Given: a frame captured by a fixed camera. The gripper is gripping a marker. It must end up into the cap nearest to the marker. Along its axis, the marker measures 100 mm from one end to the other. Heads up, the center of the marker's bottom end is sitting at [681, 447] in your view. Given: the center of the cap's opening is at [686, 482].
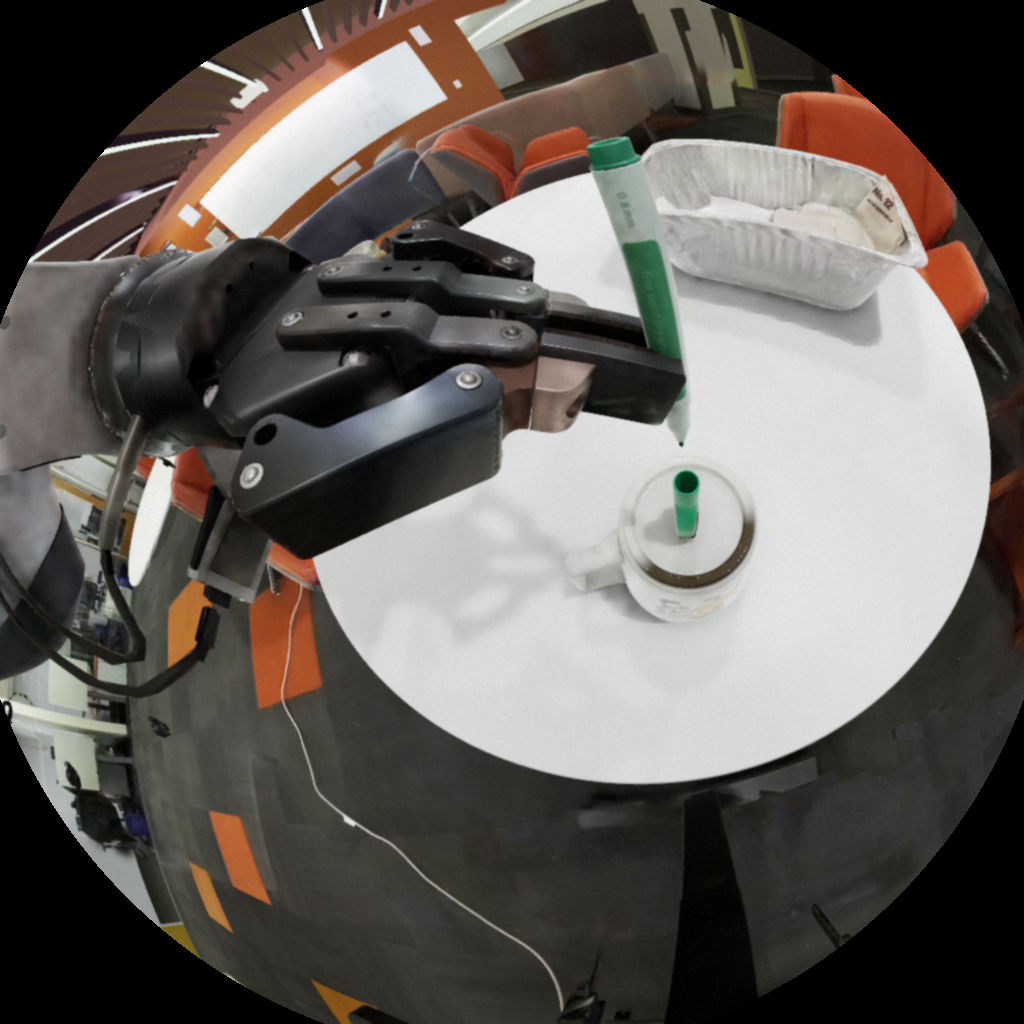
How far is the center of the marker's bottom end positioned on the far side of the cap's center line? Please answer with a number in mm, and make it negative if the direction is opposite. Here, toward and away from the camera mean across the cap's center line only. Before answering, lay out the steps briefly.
Lower end at [681, 447], cap at [686, 482]
Gap along the axis ≈ 15.3 mm
Pushed straight in, it lands at [682, 466]
Its miss has a component of 15.5 px further from the camera
Scale that way ≈ 2.35 px/mm
Offset = 15.5 / 2.35 = 6.6 mm
=> 6.6
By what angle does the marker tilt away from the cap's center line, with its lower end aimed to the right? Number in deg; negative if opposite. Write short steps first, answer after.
Lower end at [681, 447]
50 mm back along its center line: [664, 333]
If it were straight, that would be at [673, 349]
The difference has a component of 7.9 px to the left
At about 3.89 px/mm, that's 7.9 / 3.89 = 2.0 mm
Its tail end leans asin(2.0 / 50) = 2° that way, so its lower end points to the right
=> 2
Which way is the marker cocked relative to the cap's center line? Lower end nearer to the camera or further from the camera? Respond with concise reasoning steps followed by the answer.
If it were straight, the marker would be seen about 29° from end-on
It's seen about 36° from end-on
Its tail end leans 36 - 29 = 7° further from the camera, so its lower end points nearer to the camera
=> nearer
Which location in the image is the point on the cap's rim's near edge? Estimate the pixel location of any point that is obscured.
[686, 493]
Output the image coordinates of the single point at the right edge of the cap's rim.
[698, 482]
